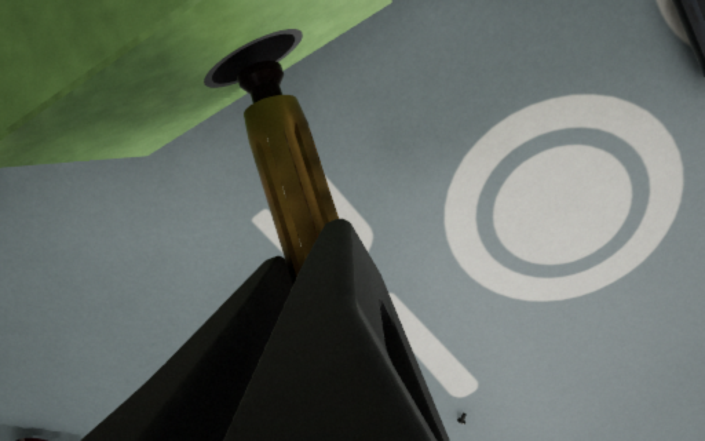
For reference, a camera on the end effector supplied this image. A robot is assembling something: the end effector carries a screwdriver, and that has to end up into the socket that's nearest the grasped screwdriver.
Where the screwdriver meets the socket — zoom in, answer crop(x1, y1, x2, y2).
crop(80, 0, 420, 340)
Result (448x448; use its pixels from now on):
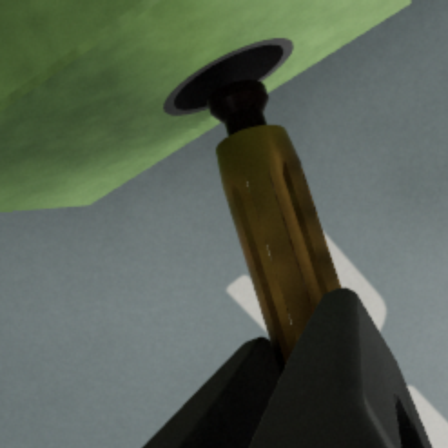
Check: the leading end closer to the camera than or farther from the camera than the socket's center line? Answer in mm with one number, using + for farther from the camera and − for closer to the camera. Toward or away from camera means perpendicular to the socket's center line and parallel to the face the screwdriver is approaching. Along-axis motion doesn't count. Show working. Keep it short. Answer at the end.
Leading end at [236, 93], socket at [229, 78]
Gap along the axis ≈ 2.2 mm
Pushed straight in, it lands at [228, 78]
Its miss has a component of 0.5 px closer to the camera
Scale that way ≈ 2.21 px/mm
Offset = 0.5 / 2.21 = 0.2 mm
=> -0.2
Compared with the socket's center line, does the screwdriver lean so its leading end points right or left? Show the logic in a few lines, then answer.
Leading end at [236, 93]
30 mm back along its center line: [304, 308]
If it were straight, that would be at [343, 294]
The difference has a component of 40.2 px left
At about 7.75 px/mm, that's 40.2 / 7.75 = 5.2 mm
Its tail end leans asin(5.2 / 30) = 10° that way, so its leading end points right
=> right
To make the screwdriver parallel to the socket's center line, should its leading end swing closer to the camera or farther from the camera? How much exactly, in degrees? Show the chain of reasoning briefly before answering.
If it were straight, the screwdriver would be seen about 75° from end-on
It's seen about 65° from end-on
Its tail end leans 75 - 65 = 10° closer to the camera, so its leading end points farther from the camera
=> 10° closer
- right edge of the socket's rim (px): [283, 49]
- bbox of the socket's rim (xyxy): [174, 44, 283, 109]
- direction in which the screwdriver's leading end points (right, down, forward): [-0.31, -0.94, 0.15]
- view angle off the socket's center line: 74°
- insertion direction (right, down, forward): [-0.47, -0.88, -0.03]
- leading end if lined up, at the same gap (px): [237, 93]
